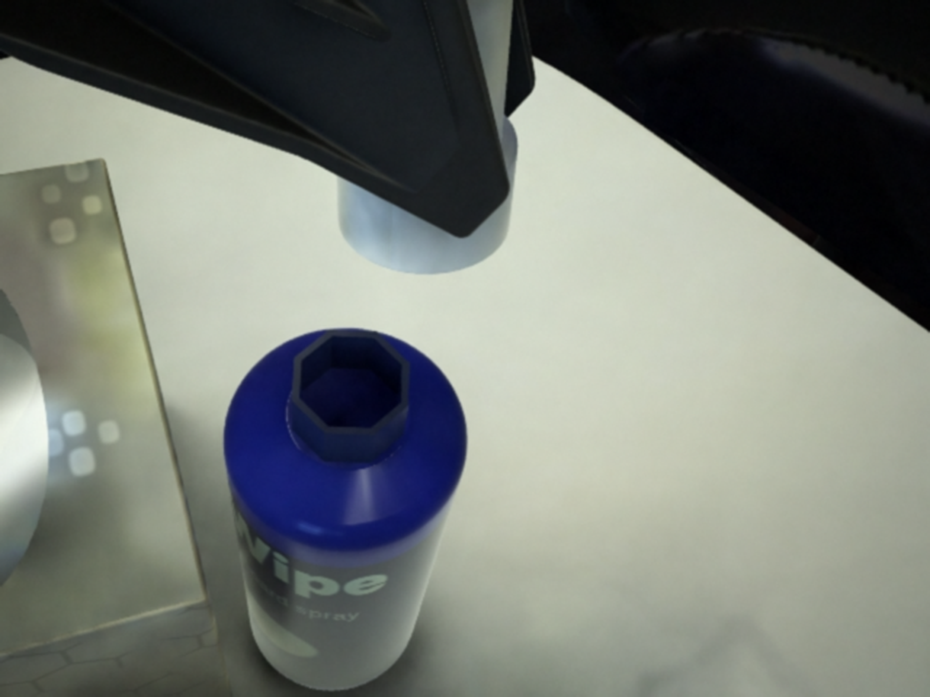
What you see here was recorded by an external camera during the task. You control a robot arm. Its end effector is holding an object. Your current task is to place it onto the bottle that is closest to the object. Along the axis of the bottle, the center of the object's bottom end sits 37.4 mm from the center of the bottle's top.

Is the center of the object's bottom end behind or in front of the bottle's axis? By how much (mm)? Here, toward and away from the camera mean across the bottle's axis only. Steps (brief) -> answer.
Bottom at (424, 218), bottle at (350, 381)
Gap along the axis ≈ 37.4 mm
Pushed straight on, it lands at (407, 326)
Its miss has a component of 61.1 px away from the viewer
Scale that way ≈ 4.56 px/mm
Offset = 61.1 / 4.56 = 13.4 mm
=> 13.4 mm behind
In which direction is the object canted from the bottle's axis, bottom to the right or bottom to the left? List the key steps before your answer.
Bottom at (424, 218)
10 mm back along its center line: (426, 171)
If it were straight, that would be at (429, 183)
The difference has a component of 4.8 px to the left
At about 6.18 px/mm, that's 4.8 / 6.18 = 0.8 mm
Its rear end leans asin(0.8 / 10) = 5° that way, so its bottom points to the right
=> right
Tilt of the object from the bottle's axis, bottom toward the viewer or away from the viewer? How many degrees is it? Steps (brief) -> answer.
If it were straight, the object would be seen about 35° from end-on
It's seen about 51° from end-on
Its rear end leans 51 - 35 = 16° away from the viewer, so its bottom points toward the viewer
=> 16° toward
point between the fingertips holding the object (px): (504, 152)
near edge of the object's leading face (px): (416, 276)
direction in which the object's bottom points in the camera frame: [-0.06, 0.70, 0.71]
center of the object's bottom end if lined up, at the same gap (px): (358, 279)
